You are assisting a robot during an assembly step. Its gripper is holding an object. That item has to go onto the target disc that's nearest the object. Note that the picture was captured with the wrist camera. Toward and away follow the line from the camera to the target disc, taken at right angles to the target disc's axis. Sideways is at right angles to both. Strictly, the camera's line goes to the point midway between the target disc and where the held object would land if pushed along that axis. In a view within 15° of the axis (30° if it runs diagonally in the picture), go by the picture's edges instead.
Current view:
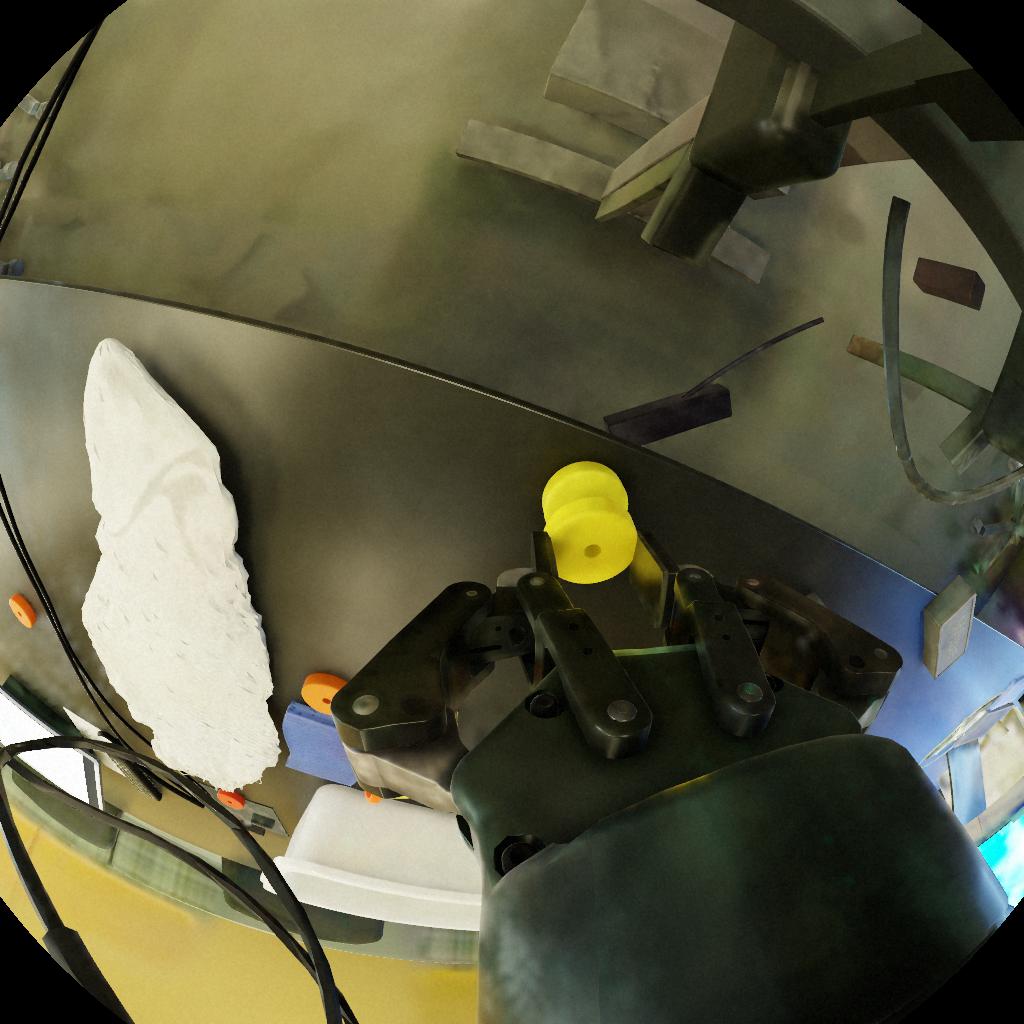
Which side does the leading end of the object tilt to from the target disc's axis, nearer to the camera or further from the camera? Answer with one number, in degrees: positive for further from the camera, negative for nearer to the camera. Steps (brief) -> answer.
Leading end at (588, 533)
10 mm back along its center line: (592, 549)
If it were straight, that would be at (592, 547)
The difference has a component of 1.9 px further from the camera
At about 2.11 px/mm, that's 1.9 / 2.11 = 0.9 mm
Its back end leans asin(0.9 / 10) = 5° that way, so its leading end points nearer to the camera
=> -5

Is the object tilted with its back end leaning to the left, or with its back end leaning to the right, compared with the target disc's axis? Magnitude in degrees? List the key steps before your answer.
Leading end at (588, 533)
10 mm back along its center line: (592, 549)
If it were straight, that would be at (592, 547)
The difference has a component of 0.9 px to the left
At about 2.65 px/mm, that's 0.9 / 2.65 = 0.3 mm
Its back end leans asin(0.3 / 10) = 2° that way, so its leading end points to the right
=> Left, 2°

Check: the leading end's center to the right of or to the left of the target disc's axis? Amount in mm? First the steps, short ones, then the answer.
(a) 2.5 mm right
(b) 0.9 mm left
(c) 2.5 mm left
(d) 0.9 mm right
Leading end at (588, 533), target disc at (587, 510)
Gap along the axis ≈ 13.7 mm
Pushed straight on, it lands at (582, 515)
Its miss has a component of 6.0 px to the left
Scale that way ≈ 2.38 px/mm
Offset = 6.0 / 2.38 = 2.5 mm
=> c

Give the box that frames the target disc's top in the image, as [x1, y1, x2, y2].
[544, 471, 628, 545]

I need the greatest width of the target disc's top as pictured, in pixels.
85 px

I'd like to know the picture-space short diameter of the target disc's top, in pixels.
72 px

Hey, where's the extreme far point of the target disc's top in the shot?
(597, 543)

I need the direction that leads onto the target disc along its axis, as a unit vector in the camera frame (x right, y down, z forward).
[-0.03, -0.51, 0.86]

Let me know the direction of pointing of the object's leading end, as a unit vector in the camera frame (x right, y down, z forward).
[-0.03, -0.59, 0.80]

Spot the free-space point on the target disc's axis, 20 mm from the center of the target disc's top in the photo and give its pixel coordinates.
(596, 537)

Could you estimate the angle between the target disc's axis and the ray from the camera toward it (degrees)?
33°
